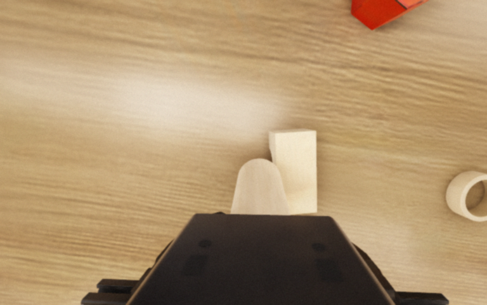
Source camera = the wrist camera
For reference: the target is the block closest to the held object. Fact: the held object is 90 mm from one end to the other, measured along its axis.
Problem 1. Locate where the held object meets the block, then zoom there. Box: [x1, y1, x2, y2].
[170, 110, 360, 300]
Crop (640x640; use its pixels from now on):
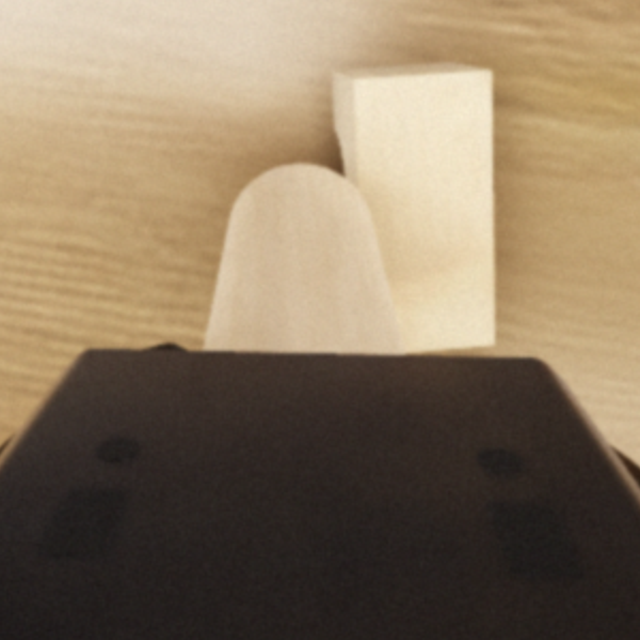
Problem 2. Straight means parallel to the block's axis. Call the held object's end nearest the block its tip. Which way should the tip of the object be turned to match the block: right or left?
Left
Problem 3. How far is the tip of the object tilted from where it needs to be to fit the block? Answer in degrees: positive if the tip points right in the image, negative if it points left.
+6°
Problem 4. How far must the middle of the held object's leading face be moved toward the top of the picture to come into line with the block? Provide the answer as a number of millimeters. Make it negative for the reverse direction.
+1.3
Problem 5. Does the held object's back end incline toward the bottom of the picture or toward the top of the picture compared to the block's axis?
down
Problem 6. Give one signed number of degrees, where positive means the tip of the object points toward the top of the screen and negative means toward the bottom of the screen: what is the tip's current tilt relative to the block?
7
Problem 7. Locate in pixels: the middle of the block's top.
[427, 216]
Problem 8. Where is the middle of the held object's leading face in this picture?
[300, 230]
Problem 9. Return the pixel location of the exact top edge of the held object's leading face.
[301, 162]
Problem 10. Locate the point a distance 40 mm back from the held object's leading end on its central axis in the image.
[302, 322]
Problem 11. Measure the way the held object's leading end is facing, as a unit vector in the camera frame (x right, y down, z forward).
[0.05, -0.28, 0.96]
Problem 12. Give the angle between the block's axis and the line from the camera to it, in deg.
21 degrees
